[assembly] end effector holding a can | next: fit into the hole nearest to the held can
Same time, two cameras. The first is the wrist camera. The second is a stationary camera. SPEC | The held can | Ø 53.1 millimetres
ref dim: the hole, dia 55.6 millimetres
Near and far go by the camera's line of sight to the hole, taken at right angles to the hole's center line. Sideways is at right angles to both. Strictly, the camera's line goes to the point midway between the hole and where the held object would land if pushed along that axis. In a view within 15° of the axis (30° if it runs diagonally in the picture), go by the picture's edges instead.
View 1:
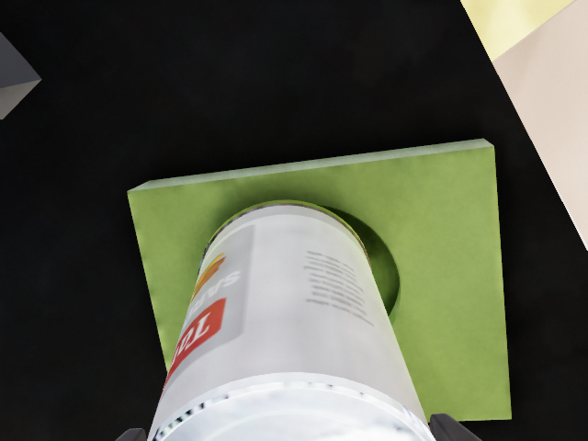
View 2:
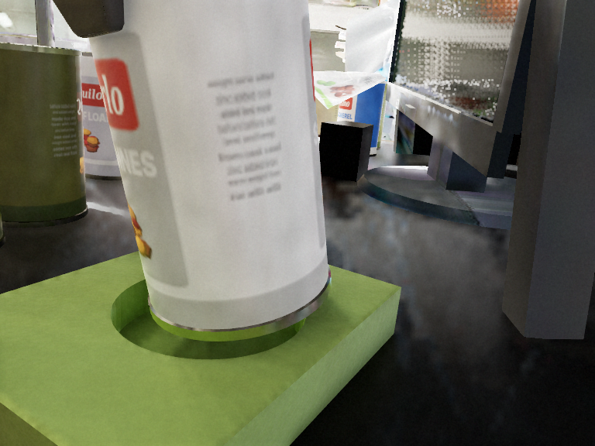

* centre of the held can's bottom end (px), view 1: (285, 282)
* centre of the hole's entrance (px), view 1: (311, 290)
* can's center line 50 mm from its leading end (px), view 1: (287, 380)
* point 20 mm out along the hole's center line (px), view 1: (302, 316)
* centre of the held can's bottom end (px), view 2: (241, 287)
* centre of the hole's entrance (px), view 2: (211, 305)
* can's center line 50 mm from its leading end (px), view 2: (216, 117)
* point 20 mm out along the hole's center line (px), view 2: (214, 241)
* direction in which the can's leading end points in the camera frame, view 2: [0.09, 0.92, 0.37]
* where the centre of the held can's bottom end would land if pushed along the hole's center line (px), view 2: (240, 303)
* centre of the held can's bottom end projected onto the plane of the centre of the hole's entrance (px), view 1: (288, 275)
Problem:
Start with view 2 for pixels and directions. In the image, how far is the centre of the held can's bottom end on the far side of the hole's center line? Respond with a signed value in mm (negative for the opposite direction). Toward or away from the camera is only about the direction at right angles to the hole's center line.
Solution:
1.9
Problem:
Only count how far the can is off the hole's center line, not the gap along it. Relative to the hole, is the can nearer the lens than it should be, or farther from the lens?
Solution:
Farther
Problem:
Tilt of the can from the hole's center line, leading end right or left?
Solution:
right
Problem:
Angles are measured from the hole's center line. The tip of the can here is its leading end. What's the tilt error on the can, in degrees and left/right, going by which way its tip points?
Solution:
11° right
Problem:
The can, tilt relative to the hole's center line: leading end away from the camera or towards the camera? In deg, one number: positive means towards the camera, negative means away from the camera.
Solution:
-4
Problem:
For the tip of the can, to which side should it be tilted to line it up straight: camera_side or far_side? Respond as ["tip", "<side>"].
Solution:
["tip", "camera_side"]
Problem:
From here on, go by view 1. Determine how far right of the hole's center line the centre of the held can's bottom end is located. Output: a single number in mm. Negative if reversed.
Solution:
-8.5
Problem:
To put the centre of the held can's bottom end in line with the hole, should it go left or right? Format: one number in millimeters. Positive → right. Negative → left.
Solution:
8.5
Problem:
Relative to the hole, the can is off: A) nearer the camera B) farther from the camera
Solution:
A
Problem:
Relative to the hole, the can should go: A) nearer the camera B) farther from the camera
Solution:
B
